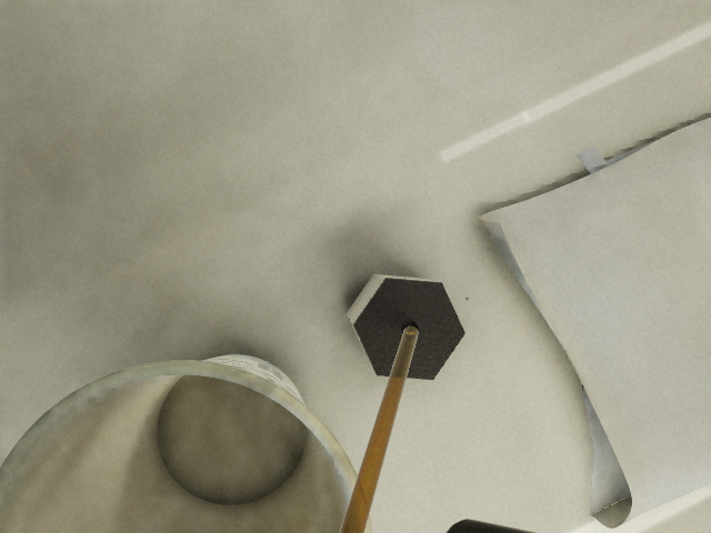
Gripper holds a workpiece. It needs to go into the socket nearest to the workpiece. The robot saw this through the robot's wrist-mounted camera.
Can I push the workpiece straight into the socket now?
Not yet. Swing the workpiece's rear end 15° right and 19° up in the image, pivoting on its leading end. Then slide it straight in.

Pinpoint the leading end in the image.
(411, 331)

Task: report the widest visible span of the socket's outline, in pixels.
18 px

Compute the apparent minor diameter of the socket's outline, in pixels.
17 px

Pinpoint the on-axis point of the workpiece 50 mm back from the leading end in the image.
(387, 412)

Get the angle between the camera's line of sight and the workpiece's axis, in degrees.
26°

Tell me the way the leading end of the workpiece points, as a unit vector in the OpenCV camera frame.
[0.20, -0.33, 0.92]

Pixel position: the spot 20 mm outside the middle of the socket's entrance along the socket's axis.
(419, 336)

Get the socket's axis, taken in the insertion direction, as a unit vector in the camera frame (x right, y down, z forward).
[-0.06, -0.01, 1.00]

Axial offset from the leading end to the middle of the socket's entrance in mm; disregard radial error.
Can't tell exactly from nearly end-on: about 0 to 17 mm. A side view would help.

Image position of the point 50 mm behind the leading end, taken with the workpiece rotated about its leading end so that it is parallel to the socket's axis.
(439, 353)

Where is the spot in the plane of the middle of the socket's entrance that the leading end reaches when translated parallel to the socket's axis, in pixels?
(409, 330)

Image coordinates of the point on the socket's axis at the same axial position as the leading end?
(411, 330)

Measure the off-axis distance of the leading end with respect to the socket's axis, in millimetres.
0.4 mm
